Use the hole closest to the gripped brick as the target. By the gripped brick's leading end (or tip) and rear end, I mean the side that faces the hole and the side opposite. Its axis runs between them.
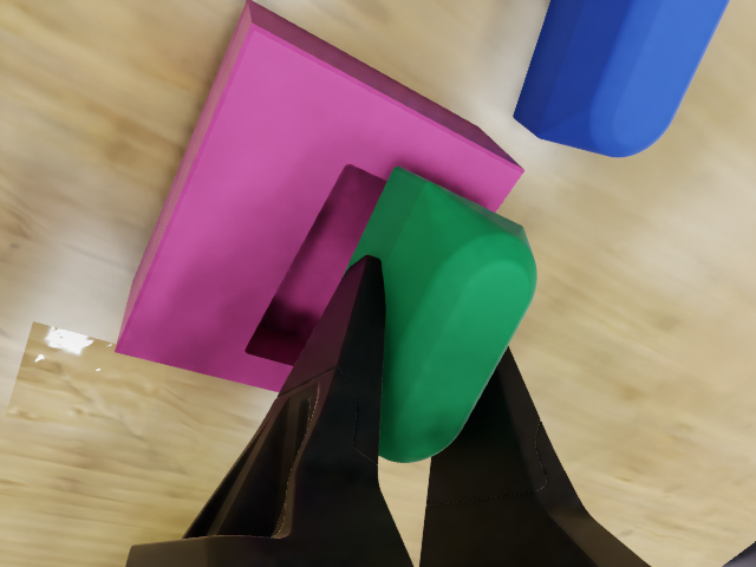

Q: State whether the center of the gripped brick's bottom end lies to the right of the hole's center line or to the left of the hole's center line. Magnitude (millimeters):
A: right, 11.8 mm

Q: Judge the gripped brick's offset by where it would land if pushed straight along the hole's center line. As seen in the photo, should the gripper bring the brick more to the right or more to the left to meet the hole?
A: It should bring it more to the left.

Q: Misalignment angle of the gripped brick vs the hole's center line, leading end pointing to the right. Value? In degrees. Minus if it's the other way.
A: -12

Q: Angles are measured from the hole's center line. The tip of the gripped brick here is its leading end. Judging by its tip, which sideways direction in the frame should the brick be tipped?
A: Right

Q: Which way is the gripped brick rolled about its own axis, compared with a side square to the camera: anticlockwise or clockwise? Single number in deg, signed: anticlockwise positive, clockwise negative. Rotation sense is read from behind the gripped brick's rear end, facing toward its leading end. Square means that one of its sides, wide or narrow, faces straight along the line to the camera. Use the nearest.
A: +22

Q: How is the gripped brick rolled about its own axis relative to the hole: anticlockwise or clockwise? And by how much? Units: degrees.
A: 0°

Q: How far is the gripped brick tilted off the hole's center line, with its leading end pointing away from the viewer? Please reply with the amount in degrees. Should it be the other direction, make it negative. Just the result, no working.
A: +8

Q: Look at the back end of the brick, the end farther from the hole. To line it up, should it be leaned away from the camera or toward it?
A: Away
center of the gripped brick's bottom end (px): (391, 293)
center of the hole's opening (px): (344, 284)
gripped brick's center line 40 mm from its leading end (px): (461, 364)
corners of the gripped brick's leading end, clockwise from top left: (394, 164), (487, 208), (388, 401), (294, 379)
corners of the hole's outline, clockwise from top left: (346, 162), (452, 211), (342, 379), (243, 352)
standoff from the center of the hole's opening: 9.5 mm
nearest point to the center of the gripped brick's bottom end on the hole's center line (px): (349, 303)
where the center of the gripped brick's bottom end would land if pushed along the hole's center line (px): (383, 274)
